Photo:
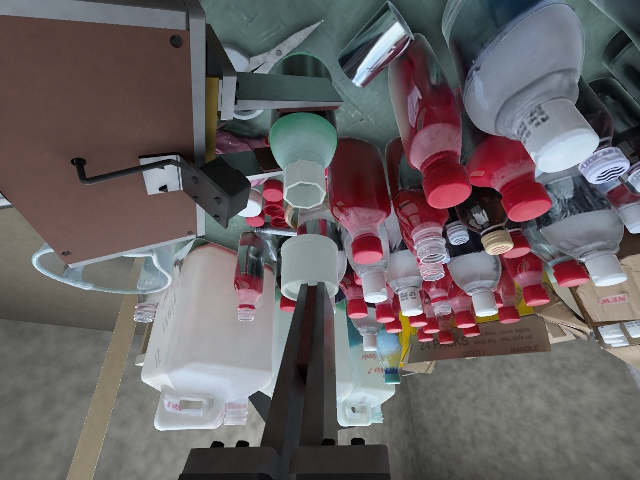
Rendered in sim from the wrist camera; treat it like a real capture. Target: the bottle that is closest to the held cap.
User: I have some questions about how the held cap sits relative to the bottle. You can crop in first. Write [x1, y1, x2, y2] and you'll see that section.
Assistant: [240, 150, 400, 310]
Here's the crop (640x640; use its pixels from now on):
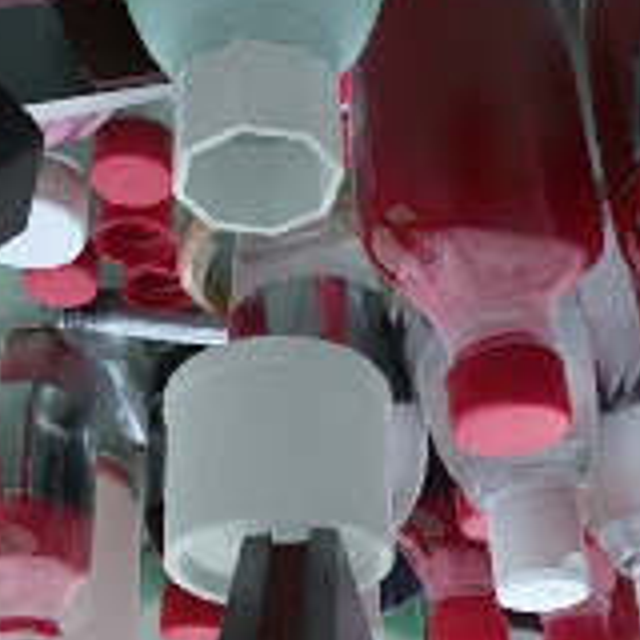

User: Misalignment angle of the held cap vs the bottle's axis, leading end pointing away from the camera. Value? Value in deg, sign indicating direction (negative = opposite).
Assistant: 3

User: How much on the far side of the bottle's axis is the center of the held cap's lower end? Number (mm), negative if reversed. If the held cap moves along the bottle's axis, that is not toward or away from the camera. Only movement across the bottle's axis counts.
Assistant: 5.9

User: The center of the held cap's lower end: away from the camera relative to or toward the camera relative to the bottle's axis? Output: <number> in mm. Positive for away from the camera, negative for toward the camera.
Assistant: 5.9

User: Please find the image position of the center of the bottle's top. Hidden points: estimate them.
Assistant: (258, 183)

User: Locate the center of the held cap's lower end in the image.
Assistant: (277, 392)

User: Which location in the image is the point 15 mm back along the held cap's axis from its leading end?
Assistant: (278, 489)

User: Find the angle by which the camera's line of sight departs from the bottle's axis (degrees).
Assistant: 51

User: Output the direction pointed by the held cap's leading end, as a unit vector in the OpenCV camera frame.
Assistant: [-0.03, -0.83, 0.55]

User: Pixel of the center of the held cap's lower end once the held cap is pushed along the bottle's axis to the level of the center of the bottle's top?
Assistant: (272, 207)
